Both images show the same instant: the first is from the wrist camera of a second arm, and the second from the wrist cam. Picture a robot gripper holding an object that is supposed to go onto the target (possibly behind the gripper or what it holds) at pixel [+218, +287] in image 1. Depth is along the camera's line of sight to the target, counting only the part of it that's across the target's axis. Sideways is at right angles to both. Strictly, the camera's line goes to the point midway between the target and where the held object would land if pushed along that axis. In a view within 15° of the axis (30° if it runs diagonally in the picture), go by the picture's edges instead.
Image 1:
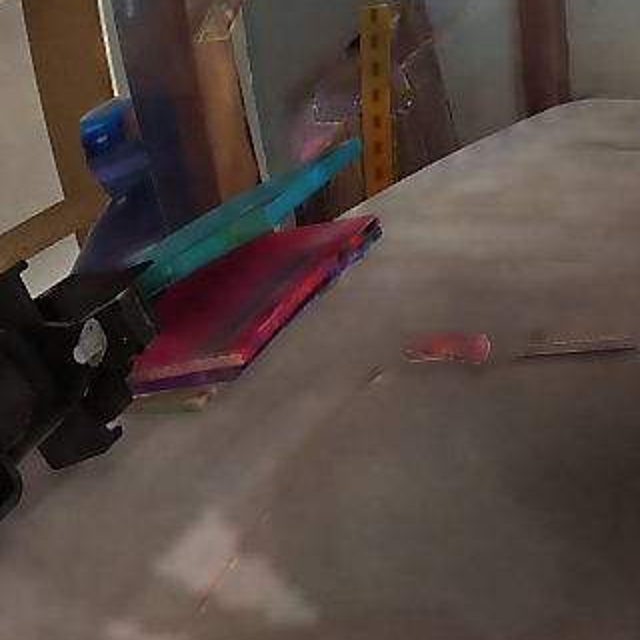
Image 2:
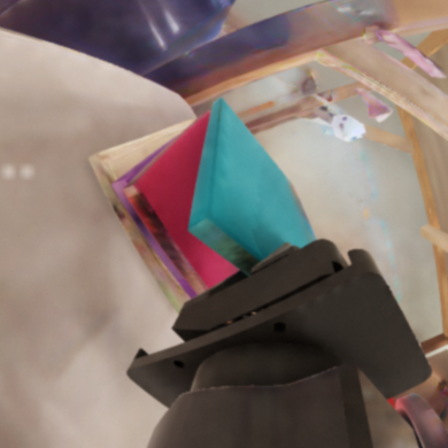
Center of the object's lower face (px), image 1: (212, 242)
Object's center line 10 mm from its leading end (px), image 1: (205, 228)
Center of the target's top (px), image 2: (225, 203)
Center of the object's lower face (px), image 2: (264, 202)
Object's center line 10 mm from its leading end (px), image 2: (273, 196)
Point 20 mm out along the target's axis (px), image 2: (246, 196)
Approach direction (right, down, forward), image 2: [-0.94, 0.31, 0.13]
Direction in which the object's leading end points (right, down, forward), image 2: [-0.82, 0.53, 0.20]
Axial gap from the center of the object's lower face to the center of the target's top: 33.0 mm
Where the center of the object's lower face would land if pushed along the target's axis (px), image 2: (228, 213)
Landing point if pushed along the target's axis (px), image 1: (224, 289)
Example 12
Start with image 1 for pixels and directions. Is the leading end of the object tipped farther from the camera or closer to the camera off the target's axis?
Closer
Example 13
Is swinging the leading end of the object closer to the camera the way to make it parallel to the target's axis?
No
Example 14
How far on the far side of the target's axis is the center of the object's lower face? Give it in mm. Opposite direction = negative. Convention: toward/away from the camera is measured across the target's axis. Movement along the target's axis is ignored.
-8.3
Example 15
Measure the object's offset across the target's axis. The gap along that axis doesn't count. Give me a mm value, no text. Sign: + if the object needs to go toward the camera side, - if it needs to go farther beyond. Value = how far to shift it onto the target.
-8.3
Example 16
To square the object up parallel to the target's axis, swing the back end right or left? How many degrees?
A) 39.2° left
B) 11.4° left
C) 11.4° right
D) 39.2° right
C
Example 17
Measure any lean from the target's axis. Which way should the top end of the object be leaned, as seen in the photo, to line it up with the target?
Right
